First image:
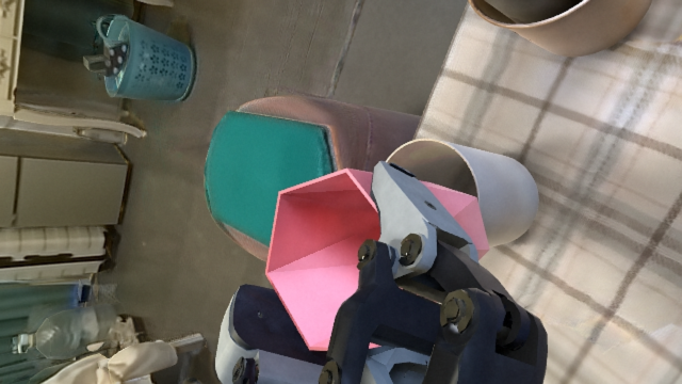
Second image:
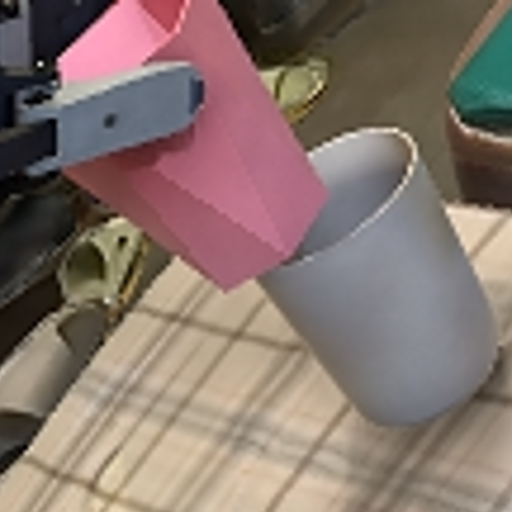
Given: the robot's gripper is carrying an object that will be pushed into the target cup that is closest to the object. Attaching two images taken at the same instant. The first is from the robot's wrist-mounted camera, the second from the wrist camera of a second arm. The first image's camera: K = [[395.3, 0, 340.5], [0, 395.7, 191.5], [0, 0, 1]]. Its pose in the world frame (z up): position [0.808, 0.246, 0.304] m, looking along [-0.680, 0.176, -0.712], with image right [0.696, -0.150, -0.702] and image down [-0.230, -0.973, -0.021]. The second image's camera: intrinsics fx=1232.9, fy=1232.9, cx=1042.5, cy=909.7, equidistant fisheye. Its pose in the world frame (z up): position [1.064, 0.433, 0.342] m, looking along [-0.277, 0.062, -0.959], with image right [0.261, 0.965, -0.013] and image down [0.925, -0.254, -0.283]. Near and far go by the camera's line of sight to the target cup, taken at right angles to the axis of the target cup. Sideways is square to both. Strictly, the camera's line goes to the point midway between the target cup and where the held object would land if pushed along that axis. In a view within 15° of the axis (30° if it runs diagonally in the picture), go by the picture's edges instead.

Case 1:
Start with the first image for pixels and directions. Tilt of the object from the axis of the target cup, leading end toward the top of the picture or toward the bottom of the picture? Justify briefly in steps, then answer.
Leading end at (441, 230)
50 mm back along its center line: (393, 244)
If it were straight, that would be at (385, 235)
The difference has a component of 8.7 px toward the bottom of the picture
At about 2.18 px/mm, that's 8.7 / 2.18 = 4.0 mm
Its tail end leans asin(4.0 / 50) = 5° that way, so its leading end points toward the top of the picture
Answer: Up
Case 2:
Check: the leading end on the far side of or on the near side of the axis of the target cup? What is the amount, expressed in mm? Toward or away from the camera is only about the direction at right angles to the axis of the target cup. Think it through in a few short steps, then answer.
The first image: leading end at (441, 230), target cup at (421, 199)
The second image: leading end at (264, 229), target cup at (323, 196)
Let g be the gap along the axis, d the offset away from the first image's camera, and s the offset downward in the first image
s ≈ 18.0 mm
In the first image it looks -11.2 mm out along the axis: 0.55 g + 0.84 d - 0.06 s = -11.2
In the second image it looks 2.4 mm out along the axis: 0.87 g + 0.43 d + 0.26 s = 2.4
Solving: g = 4.9 mm, d = -15.3 mm
Answer: Near side, 15.3 mm
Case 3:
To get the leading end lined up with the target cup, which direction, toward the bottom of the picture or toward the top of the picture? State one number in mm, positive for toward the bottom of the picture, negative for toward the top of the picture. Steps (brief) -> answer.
Leading end at (441, 230), target cup at (421, 199)
Gap along the axis ≈ 4.8 mm
Pushed straight in, it lands at (446, 230)
Its miss has a component of 31.2 px toward the bottom of the picture
Scale that way ≈ 1.73 px/mm
Offset = 31.2 / 1.73 = 18.0 mm
Answer: -18.0
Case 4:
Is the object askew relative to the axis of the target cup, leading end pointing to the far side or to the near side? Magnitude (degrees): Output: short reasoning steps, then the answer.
Leading end at (441, 230)
50 mm back along its center line: (393, 244)
If it were straight, that would be at (385, 235)
The difference has a component of 7.2 px to the near side
At about 1.72 px/mm, that's 7.2 / 1.72 = 4.2 mm
Its tail end leans asin(4.2 / 50) = 5° that way, so its leading end points to the far side
Answer: Far side, 5 deg
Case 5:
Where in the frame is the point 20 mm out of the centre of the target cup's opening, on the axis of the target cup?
(401, 199)
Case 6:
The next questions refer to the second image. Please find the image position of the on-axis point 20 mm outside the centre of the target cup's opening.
(300, 156)
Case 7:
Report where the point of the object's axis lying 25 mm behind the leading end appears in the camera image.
(226, 186)
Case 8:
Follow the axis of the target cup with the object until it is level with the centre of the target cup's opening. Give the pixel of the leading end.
(270, 238)
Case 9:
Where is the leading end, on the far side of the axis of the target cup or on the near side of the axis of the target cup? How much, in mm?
Near side, 3.0 mm
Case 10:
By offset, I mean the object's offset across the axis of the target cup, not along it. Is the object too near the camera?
Yes
